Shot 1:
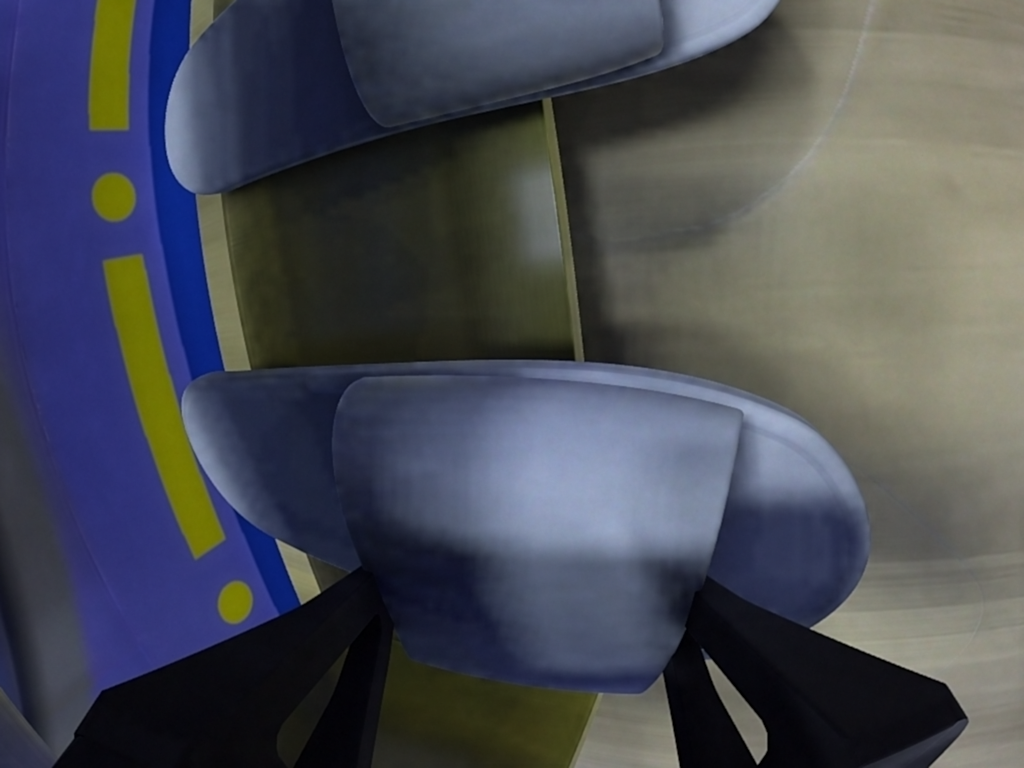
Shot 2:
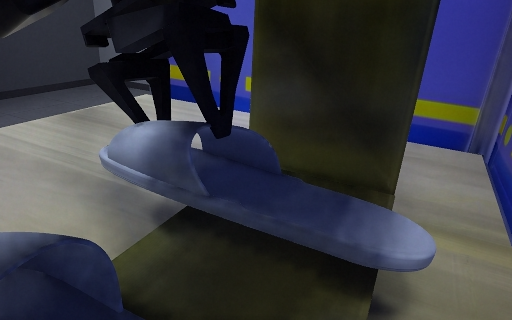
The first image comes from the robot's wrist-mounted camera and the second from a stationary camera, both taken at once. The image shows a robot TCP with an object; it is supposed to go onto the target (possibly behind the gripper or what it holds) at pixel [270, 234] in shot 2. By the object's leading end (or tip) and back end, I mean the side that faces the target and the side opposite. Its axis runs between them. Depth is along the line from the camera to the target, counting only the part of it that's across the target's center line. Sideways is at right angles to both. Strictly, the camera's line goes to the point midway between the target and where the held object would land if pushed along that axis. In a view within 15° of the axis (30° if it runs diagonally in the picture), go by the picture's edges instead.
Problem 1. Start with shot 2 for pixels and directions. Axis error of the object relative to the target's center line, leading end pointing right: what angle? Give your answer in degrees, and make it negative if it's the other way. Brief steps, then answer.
Leading end at (244, 196)
50 mm back along its center line: (255, 131)
If it were straight, that would be at (247, 133)
The difference has a component of 7.3 px right
At about 1.4 px/mm, that's 7.3 / 1.4 = 5.2 mm
Its back end leans asin(5.2 / 50) = 6° that way, so its leading end points left
=> -6
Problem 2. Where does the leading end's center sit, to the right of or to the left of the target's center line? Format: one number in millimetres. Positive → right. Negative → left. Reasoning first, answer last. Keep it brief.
Leading end at (244, 196), target at (270, 234)
Gap along the axis ≈ 18.7 mm
Pushed straight on, it lands at (243, 217)
Its miss has a component of 27.4 px left
Scale that way ≈ 1.33 px/mm
Offset = 27.4 / 1.33 = 20.6 mm
=> -20.6
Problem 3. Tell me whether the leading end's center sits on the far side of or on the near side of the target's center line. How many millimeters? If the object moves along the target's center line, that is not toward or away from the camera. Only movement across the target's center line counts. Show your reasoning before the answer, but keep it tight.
Shot 2: leading end at (244, 196), target at (270, 234)
Shot 1: leading end at (427, 497), target at (389, 443)
Let g be the gap along the axis, d the offset away from shot 2's camera, and s the offset to the right in shot 2
s ≈ -20.6 mm
In shot 2 it looks 26.3 mm out along the axis: 0.83 g + 0.56 d + 0.03 s = 26.3
In shot 1 it looks 21.8 mm across the axis (down is positive): 1.0 d - 0.08 s = 21.8
Solving: g = 18.8 mm, d = 20.2 mm
=> 20.2 mm to the far side
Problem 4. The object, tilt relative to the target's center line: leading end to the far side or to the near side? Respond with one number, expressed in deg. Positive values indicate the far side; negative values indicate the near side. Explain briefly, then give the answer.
If it were straight, the object would be seen about 61° from end-on
It's seen about 71° from end-on
Its back end leans 71 - 61 = 10° to the far side, so its leading end points to the near side
=> -10
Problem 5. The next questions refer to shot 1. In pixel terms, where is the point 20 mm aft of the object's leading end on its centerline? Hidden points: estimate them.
(395, 537)
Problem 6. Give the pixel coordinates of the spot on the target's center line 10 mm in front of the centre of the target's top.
(373, 453)
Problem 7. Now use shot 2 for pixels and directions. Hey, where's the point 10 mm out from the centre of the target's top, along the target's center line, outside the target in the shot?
(271, 222)
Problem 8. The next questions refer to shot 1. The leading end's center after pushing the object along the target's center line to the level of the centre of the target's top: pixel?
(454, 472)
